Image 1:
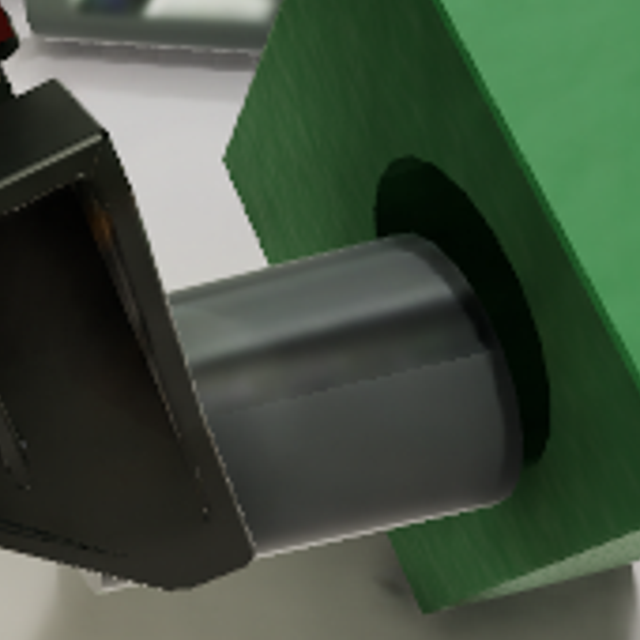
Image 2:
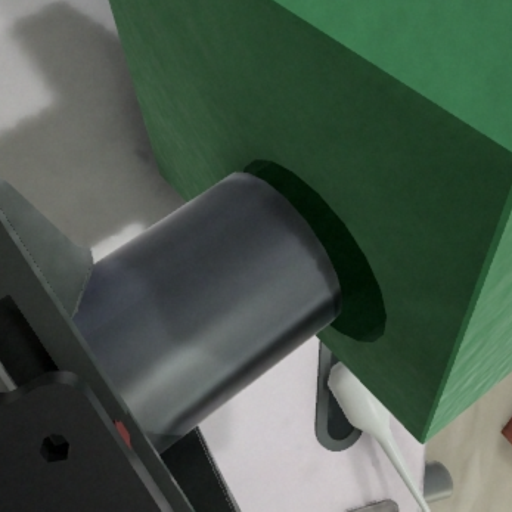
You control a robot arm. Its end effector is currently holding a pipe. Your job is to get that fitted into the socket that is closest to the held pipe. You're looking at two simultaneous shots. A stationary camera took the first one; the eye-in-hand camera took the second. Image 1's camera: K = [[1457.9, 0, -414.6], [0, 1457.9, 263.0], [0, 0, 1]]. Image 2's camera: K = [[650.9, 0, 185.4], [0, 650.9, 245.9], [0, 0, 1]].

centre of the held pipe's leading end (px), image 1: [443, 367]
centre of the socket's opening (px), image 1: [454, 312]
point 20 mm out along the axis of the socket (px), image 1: [311, 352]
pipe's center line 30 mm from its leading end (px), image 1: [235, 416]
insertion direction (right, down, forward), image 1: [0.94, -0.29, -0.15]
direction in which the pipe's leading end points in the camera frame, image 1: [0.96, -0.25, -0.13]
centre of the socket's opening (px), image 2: [307, 252]
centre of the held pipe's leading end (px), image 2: [278, 248]
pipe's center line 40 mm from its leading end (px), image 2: [137, 349]
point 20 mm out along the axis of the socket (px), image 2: [234, 303]
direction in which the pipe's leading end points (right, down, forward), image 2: [0.80, -0.54, 0.26]
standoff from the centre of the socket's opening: 1.6 mm
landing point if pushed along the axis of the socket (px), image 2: [284, 244]
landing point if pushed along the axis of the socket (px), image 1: [454, 364]
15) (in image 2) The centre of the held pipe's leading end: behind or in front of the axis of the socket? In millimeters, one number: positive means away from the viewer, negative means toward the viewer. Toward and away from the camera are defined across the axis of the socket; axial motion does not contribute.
8.9
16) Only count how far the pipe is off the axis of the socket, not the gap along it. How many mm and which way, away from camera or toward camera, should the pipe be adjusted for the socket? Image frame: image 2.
8.9 mm toward the camera.
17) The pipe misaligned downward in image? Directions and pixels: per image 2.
No
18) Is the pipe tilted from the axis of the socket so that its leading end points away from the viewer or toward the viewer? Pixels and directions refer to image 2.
away
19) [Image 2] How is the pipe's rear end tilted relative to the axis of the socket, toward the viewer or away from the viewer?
toward
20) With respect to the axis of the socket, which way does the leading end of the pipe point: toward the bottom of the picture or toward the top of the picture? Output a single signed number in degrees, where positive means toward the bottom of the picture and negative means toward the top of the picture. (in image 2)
-1
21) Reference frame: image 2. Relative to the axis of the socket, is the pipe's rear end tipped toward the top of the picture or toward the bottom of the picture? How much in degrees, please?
down, 1 degree
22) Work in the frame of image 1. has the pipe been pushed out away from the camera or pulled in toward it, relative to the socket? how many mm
pushed out away from the camera, 7.0 mm
